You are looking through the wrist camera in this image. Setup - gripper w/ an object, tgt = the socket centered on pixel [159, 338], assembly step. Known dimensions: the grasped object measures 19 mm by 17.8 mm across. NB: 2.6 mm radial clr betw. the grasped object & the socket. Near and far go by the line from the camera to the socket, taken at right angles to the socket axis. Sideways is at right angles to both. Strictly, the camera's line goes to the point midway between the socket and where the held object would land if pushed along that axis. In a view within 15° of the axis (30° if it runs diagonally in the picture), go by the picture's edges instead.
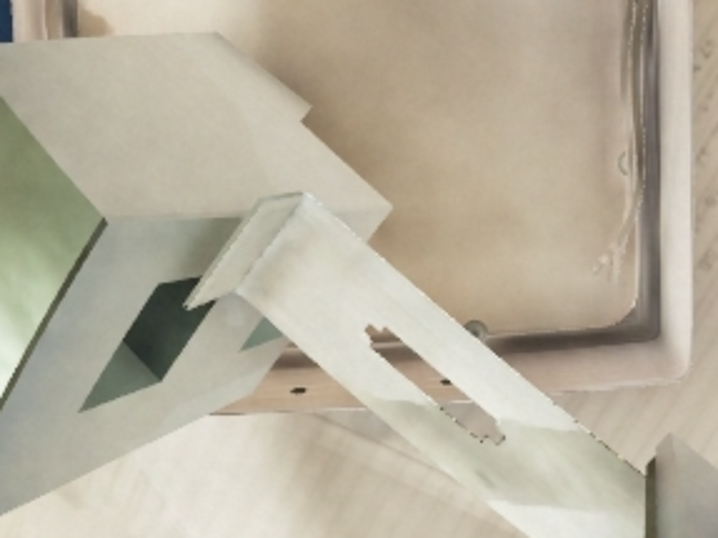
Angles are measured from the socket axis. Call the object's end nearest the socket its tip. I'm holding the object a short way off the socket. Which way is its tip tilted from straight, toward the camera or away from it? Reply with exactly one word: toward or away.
toward
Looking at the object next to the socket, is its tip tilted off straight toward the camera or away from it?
Its tip is tilted off toward the camera.
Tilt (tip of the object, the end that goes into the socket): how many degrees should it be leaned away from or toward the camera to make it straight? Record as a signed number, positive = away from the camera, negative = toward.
4.5°
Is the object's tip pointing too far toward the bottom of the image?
Yes
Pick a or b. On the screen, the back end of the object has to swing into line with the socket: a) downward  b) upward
a
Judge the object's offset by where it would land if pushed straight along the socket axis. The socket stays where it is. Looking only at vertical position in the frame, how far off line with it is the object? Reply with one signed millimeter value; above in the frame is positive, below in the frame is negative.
+18.4 mm
